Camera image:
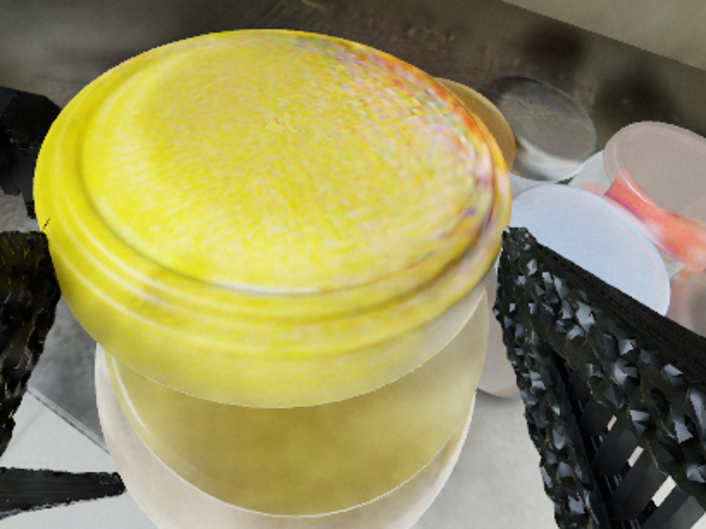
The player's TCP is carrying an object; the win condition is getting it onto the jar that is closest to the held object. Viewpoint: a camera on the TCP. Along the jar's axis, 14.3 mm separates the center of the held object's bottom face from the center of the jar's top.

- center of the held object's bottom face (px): x=280, y=182
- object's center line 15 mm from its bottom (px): x=283, y=141
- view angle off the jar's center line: 25 degrees
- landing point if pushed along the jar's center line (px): x=279, y=207
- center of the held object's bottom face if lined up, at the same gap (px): x=300, y=237
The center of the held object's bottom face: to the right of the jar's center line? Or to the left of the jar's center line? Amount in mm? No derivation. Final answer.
6.6 mm left
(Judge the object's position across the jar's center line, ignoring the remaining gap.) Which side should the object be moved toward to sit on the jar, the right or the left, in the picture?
right
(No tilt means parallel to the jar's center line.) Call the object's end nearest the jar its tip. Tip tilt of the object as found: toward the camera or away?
As found, the tip is tilted 12° toward the camera.
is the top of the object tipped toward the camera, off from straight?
no
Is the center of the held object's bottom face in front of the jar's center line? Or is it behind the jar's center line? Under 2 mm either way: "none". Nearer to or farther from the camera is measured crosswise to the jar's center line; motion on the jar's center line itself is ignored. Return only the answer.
behind
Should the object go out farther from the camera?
No
